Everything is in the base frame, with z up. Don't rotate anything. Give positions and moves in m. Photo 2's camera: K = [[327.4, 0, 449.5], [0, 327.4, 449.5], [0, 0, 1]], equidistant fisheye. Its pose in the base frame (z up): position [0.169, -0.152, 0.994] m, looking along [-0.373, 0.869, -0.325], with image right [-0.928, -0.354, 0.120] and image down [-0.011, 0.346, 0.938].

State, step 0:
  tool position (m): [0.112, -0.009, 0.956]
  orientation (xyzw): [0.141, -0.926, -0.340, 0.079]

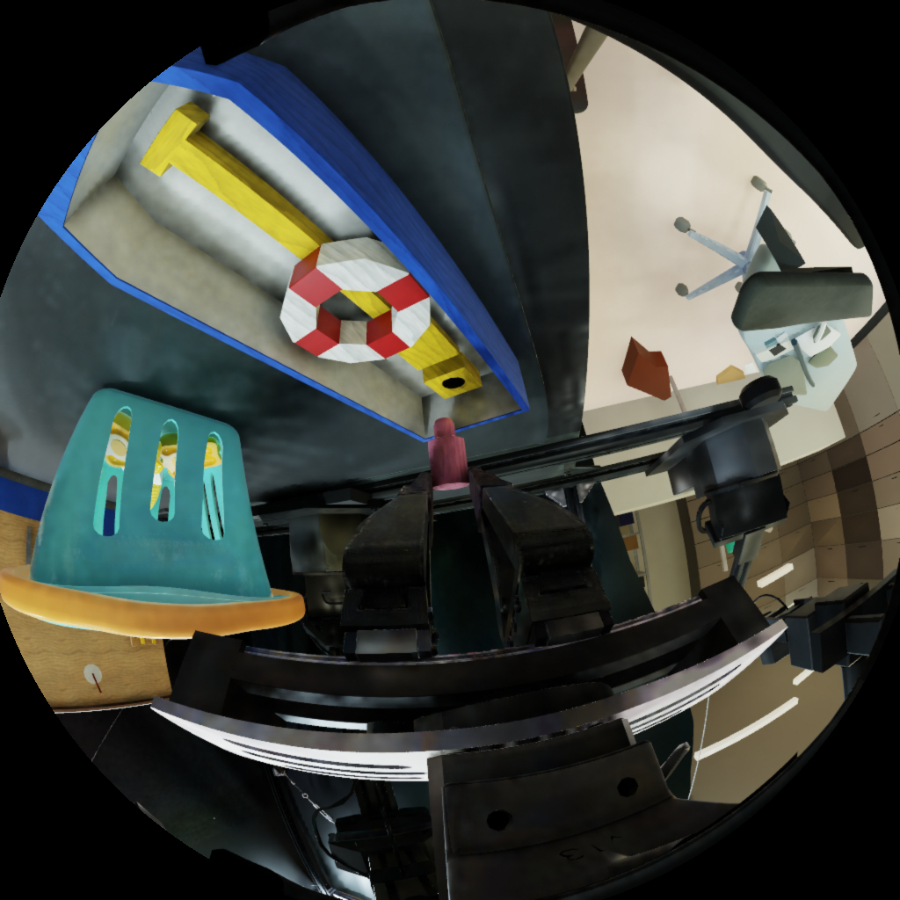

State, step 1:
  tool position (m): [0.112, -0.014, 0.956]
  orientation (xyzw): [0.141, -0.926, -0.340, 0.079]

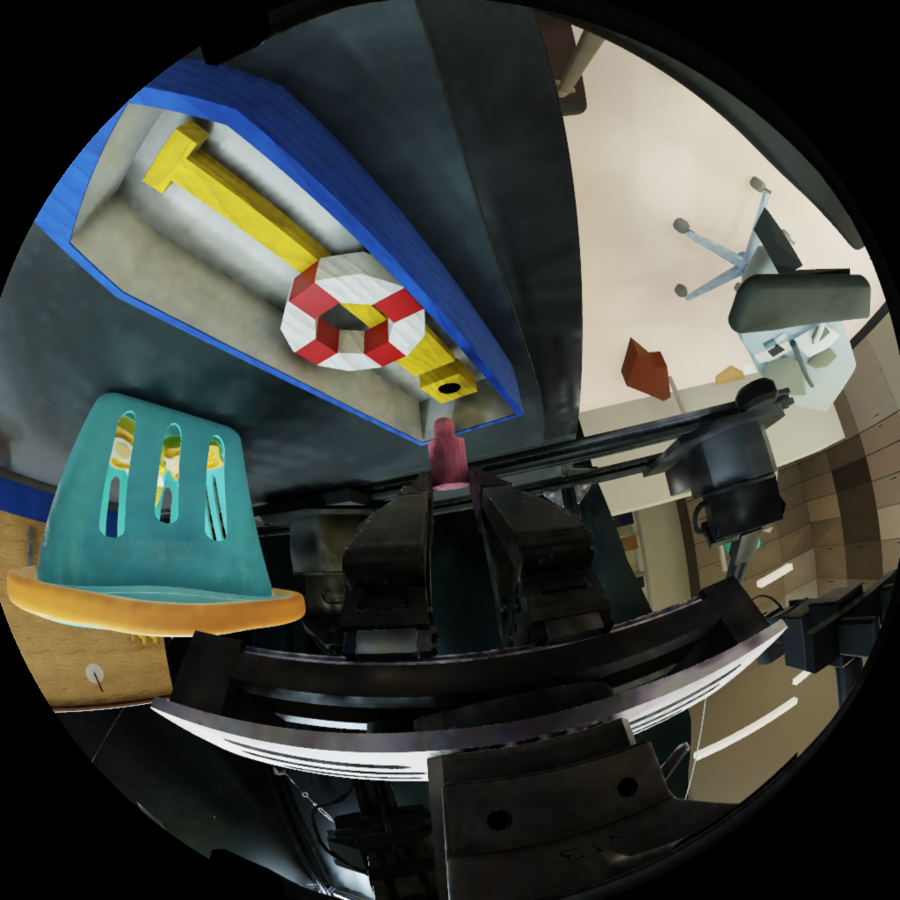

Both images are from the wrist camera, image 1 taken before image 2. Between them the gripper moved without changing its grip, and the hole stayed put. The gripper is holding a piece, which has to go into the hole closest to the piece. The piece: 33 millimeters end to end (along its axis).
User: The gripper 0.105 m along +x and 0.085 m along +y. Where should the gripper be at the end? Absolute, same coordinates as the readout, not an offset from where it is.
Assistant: [0.217, 0.071, 0.956]
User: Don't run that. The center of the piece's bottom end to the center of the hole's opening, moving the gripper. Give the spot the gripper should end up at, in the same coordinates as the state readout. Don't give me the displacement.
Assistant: [0.107, -0.017, 0.940]
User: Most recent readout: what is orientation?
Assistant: [0.141, -0.926, -0.340, 0.079]
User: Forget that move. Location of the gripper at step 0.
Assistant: [0.112, -0.009, 0.956]
